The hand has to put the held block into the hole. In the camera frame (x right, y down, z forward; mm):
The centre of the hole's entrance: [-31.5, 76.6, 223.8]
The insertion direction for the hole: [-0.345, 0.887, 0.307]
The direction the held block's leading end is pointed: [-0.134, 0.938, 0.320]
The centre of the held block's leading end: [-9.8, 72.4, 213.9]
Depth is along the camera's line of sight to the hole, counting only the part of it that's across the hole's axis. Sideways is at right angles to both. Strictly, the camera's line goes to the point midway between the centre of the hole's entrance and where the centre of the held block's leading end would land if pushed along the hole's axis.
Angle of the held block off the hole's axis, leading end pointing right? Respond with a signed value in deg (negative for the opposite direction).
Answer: 12.4
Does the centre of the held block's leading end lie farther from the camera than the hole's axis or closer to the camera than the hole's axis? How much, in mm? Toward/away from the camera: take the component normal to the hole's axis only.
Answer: closer, 5.0 mm
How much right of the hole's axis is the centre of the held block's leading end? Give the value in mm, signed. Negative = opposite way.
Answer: 18.9
